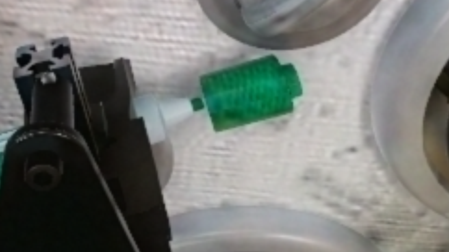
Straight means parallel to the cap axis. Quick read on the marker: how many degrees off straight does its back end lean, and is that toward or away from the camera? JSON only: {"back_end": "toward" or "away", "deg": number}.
{"back_end": "toward", "deg": 11}
